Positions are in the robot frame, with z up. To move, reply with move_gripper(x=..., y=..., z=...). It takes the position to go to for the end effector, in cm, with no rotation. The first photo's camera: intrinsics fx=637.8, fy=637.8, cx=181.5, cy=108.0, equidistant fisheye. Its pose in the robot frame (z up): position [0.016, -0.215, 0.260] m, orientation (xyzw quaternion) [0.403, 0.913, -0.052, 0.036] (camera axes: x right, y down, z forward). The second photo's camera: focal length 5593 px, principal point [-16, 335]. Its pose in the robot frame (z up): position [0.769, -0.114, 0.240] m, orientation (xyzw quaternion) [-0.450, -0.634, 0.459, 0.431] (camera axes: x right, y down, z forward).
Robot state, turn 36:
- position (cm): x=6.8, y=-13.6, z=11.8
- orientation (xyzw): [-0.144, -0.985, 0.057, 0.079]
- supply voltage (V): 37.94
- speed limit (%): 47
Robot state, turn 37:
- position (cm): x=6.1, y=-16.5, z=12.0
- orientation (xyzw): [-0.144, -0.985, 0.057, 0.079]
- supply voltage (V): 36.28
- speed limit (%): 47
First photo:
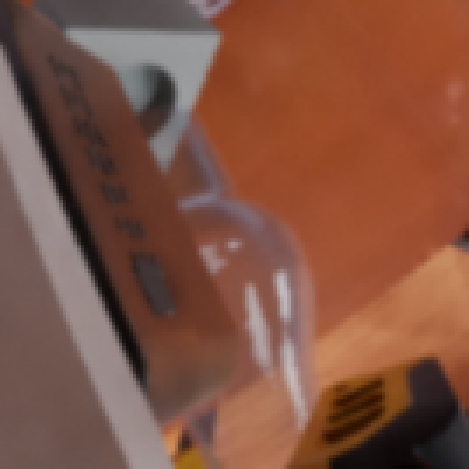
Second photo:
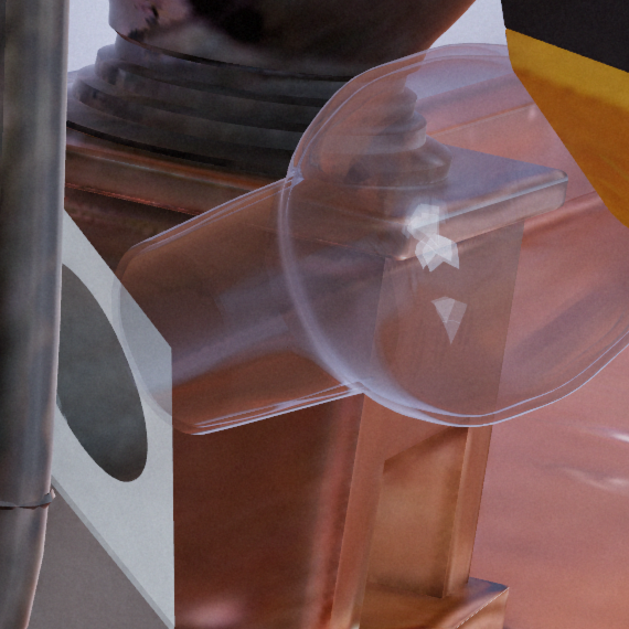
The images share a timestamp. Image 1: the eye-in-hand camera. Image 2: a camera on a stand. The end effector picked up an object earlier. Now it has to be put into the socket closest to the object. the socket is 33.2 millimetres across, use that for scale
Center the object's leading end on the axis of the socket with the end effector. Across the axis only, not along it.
move_gripper(x=6.3, y=-16.6, z=12.1)

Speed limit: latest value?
47%
